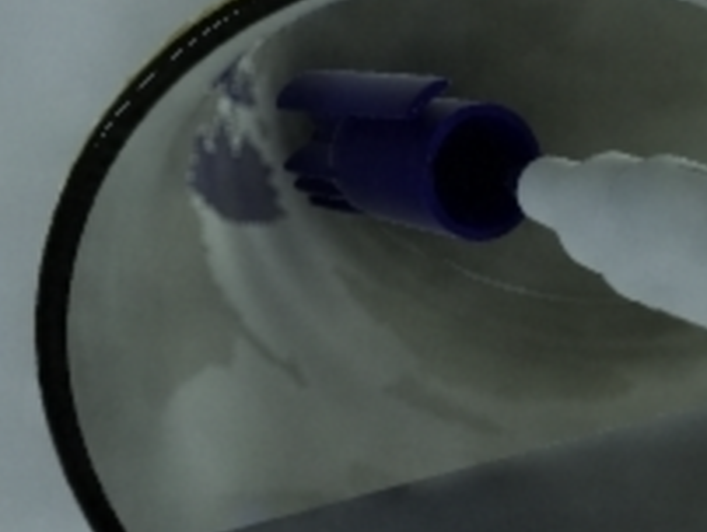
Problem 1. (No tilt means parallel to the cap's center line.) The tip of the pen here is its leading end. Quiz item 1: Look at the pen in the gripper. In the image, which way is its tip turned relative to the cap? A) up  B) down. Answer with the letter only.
A
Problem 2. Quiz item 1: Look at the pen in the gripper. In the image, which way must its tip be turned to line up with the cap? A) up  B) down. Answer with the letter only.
B
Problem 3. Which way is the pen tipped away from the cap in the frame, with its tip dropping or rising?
rising
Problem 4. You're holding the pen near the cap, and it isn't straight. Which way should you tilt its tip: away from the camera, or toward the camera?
away
